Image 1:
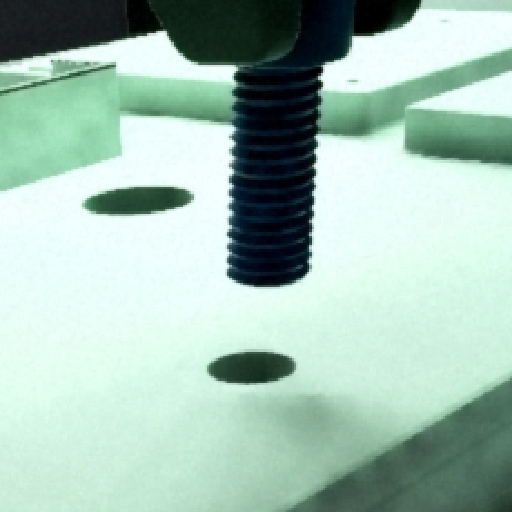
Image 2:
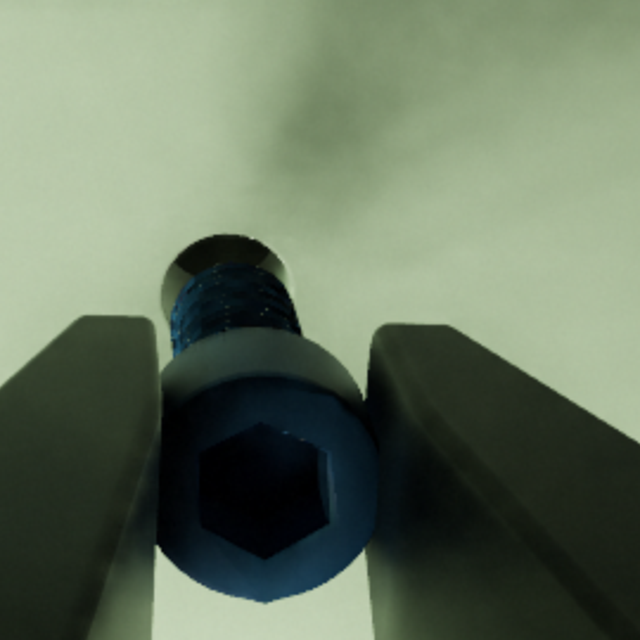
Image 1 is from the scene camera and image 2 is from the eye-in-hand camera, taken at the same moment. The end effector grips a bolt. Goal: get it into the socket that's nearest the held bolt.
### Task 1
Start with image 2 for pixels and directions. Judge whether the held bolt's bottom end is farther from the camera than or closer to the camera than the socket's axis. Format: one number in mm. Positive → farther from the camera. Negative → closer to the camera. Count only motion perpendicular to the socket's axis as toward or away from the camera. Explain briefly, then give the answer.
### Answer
Image 2: leading end at (232, 319), socket at (227, 295)
Image 1: leading end at (268, 274), socket at (251, 366)
Let g be the gap along the axis, d the offset away from image 2's camera, and s the offset to the right in image 2
s ≈ 0.2 mm
In image 2 it looks 1.6 mm out along the axis: 0.38 g + 0.92 d = 1.6
In image 1 it looks 8.8 mm out along the axis: 0.93 g + 0.21 d - 0.29 s = 8.8
Solving: g = 10.1 mm, d = -2.4 mm
So: -2.4
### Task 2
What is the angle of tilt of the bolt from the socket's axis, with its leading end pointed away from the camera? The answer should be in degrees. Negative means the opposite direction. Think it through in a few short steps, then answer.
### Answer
If it were straight, the bolt would be seen about 23° from end-on
It's seen about 18° from end-on
Its tail end leans 23 - 18 = 5° closer to the camera, so its leading end points farther from the camera
So: +5
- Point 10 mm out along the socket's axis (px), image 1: (248, 270)
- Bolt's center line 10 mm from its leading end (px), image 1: (272, 171)
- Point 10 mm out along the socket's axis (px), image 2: (234, 353)
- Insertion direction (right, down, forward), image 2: [0.01, -0.35, 0.94]
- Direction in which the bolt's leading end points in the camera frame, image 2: [0.01, -0.27, 0.96]
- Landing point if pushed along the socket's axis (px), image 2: (225, 263)
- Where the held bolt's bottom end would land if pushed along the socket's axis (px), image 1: (270, 371)
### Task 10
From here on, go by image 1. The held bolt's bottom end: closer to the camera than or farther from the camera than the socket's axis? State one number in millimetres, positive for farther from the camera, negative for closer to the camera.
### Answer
-1.5
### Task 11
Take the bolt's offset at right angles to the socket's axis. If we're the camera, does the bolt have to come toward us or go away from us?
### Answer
away from us
